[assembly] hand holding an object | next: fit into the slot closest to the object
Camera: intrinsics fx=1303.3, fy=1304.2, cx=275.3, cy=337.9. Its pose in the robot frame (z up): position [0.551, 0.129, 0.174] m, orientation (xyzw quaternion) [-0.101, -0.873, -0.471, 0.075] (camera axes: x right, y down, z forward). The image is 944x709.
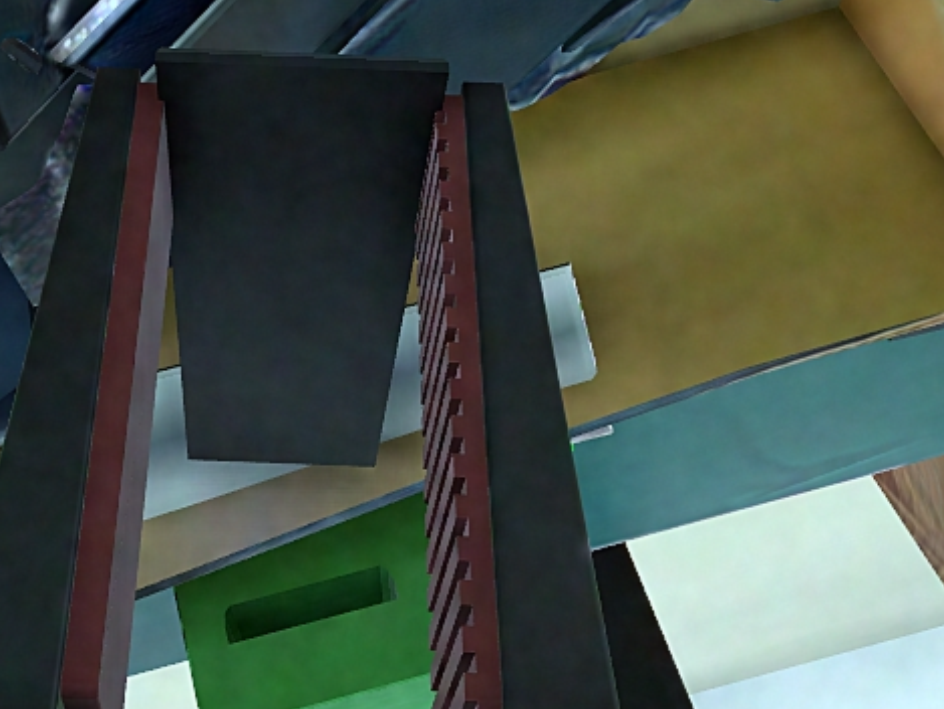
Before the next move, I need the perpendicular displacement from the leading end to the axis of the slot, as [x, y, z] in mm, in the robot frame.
[1.0, 0.0, 1.6]
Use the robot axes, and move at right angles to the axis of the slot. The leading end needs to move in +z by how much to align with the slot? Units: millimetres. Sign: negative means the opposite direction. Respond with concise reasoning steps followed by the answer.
Move right ≈ -0.9 mm, along [-1.00, 0.00, 0.03]
Move away from the camera ≈ -1.7 mm, along [-0.03, 0.00, -1.00]
z: -0.9 × 0.03 + -1.7 × -1.0 = 1.7 mm
Answer: +1.7
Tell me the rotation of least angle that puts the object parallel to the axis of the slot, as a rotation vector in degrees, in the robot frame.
[2, 0, 7]
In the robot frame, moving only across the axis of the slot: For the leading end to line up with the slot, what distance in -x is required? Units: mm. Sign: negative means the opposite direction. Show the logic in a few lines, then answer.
Move right ≈ -0.9 mm, along [-1.00, 0.00, 0.03]
Move away from the camera ≈ -1.7 mm, along [-0.03, 0.00, -1.00]
x: -0.9 × -1.0 + -1.7 × -0.03 = 1.0 mm
Answer: -1.0
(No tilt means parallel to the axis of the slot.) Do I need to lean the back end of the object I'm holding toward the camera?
No.
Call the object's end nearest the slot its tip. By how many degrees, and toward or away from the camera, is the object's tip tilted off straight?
2 degrees, away from the camera.
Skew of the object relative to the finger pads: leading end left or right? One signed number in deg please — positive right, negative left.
0
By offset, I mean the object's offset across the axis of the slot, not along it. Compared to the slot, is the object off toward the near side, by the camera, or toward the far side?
Toward the far side, 1.7 mm.
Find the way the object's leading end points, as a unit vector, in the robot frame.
[0.12, 0.99, -0.04]
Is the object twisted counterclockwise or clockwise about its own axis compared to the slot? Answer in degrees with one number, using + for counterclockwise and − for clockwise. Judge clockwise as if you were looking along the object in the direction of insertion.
-15
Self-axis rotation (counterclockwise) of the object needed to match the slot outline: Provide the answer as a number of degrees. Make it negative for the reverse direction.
+15
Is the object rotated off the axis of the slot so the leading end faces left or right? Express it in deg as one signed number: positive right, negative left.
-7
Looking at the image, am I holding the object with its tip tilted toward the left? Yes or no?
Yes
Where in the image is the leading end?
(281, 455)
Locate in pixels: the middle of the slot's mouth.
(309, 603)
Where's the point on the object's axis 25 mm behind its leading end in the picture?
(285, 379)
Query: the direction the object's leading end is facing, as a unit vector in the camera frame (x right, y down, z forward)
[-0.02, 0.53, 0.85]
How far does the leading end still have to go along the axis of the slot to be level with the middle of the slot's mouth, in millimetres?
62.2 mm
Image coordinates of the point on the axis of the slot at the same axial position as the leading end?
(278, 465)
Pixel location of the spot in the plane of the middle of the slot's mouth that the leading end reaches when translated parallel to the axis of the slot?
(312, 594)
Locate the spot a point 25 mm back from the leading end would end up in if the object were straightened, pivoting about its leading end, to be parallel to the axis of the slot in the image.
(264, 378)
